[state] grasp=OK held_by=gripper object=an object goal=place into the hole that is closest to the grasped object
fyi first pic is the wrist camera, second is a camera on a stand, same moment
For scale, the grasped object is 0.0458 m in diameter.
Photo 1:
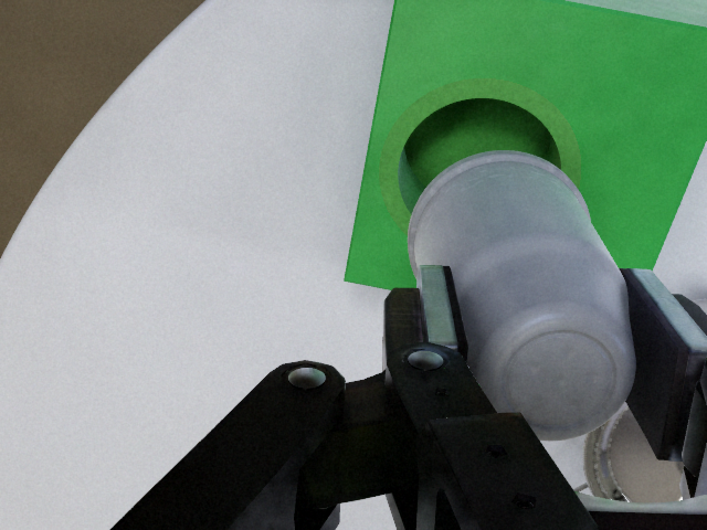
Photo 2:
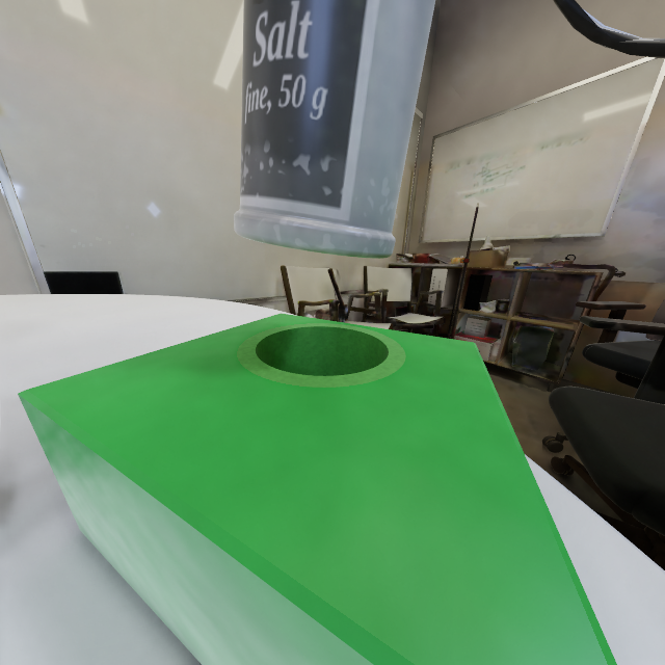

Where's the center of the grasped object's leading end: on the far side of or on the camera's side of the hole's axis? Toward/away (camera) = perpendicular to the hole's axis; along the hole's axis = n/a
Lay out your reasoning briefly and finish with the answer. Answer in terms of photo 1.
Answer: Photo 1: leading end at (496, 236), hole at (478, 176)
Photo 2: leading end at (316, 244), hole at (322, 344)
Let g be the gap along the axis, d the offset away from photo 1's camera, and s the offset to the right in photo 1
s ≈ 3.6 mm
In photo 1 it looks 15.7 mm out along the axis: 0.41 g + 0.91 d - 0.02 s = 15.7
In photo 2 it looks 30.4 mm out along the axis: 0.93 g + 0.06 d - 0.35 s = 30.4
Solving: g = 33.9 mm, d = 2.1 mm
Final answer: far side
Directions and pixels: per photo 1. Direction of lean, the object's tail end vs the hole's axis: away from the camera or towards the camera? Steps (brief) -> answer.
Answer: Leading end at (496, 236)
50 mm back along its center line: (534, 324)
If it were straight, that would be at (507, 353)
The difference has a component of 25.5 px towards the camera
At about 4.08 px/mm, that's 25.5 / 4.08 = 6.2 mm
Its tail end leans asin(6.2 / 50) = 7° that way, so its leading end points away from the camera
Final answer: towards
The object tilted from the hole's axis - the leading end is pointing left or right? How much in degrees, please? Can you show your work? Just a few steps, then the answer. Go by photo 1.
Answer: Leading end at (496, 236)
50 mm back along its center line: (534, 324)
If it were straight, that would be at (507, 353)
The difference has a component of 28.6 px right
At about 5.1 px/mm, that's 28.6 / 5.1 = 5.6 mm
Its tail end leans asin(5.6 / 50) = 6° that way, so its leading end points left
Final answer: 6° left
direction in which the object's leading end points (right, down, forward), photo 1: [0.01, -0.38, 0.92]
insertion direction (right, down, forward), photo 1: [0.11, -0.51, 0.86]
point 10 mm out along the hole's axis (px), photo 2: (323, 318)
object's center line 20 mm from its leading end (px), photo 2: (324, 165)
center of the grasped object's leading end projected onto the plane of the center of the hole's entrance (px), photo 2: (315, 347)
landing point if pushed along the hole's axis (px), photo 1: (491, 181)
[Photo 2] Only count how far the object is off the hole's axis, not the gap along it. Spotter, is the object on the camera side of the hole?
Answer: Yes
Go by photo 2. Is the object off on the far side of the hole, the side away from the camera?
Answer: No
